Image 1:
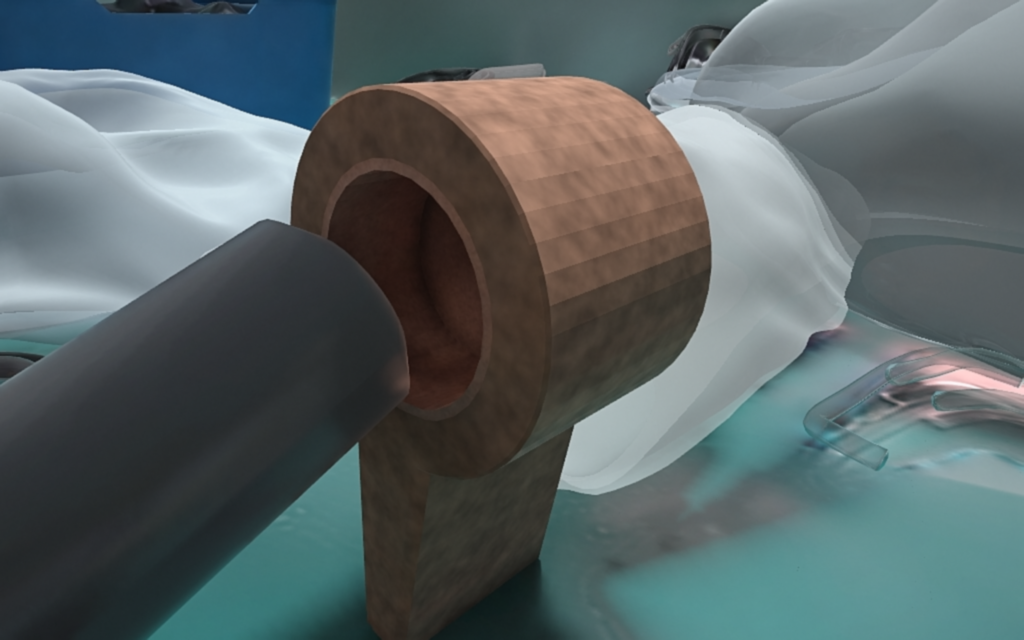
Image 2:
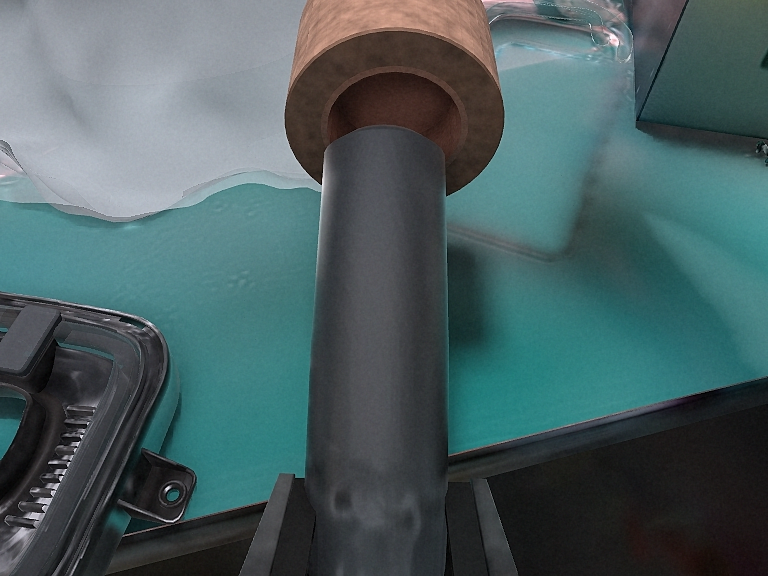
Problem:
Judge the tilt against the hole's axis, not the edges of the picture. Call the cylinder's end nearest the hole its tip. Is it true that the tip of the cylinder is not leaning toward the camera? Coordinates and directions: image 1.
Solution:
No
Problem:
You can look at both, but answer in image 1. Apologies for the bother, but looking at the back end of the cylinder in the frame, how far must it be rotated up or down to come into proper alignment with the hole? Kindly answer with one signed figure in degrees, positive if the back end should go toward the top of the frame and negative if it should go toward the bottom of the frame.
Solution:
+20°
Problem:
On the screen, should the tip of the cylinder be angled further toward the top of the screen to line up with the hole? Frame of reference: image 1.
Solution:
No
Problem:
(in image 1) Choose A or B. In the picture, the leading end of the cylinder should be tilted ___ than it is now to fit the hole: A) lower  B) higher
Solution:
A
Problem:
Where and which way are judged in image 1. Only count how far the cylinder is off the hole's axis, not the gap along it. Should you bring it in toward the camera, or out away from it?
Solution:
In toward the camera
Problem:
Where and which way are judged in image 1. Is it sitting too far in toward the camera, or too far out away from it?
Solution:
Too far out away from it
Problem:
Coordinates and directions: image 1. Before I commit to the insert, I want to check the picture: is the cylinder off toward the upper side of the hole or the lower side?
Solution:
It's off toward the upper side in the picture.
